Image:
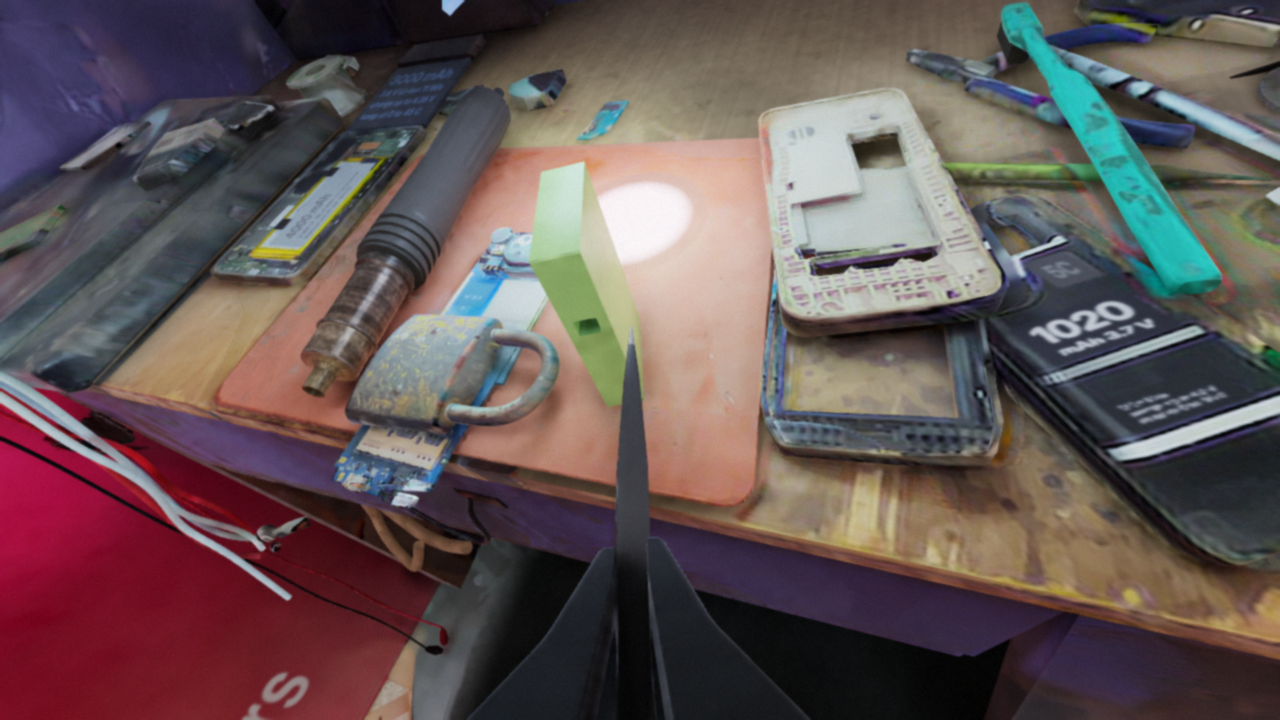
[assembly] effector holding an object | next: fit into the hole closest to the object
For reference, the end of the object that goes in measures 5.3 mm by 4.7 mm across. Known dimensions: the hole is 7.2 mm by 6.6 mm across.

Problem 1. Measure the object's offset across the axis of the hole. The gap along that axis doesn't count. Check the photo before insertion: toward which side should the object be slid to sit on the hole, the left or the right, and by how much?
The left, 13 mm

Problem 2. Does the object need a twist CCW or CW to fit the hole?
It needs a 21° twist CCW.

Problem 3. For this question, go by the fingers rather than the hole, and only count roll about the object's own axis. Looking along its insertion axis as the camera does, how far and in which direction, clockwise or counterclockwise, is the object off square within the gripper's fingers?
It's 9° clockwise off square in the fingers.

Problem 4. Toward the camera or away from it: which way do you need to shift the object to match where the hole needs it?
Away
